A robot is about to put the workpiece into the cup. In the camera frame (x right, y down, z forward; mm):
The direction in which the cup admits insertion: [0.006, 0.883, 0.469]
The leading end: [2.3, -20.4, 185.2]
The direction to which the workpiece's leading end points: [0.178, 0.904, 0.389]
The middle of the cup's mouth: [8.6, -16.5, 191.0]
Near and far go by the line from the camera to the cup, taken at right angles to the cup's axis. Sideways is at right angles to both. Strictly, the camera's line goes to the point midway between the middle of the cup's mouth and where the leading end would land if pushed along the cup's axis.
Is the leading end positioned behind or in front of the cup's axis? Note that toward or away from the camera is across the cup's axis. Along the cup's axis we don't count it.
In front

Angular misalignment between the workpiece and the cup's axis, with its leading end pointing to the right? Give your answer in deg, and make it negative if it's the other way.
10

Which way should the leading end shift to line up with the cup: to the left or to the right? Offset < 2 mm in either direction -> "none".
Right

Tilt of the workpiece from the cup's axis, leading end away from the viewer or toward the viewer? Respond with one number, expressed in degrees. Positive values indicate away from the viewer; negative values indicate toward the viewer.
-4
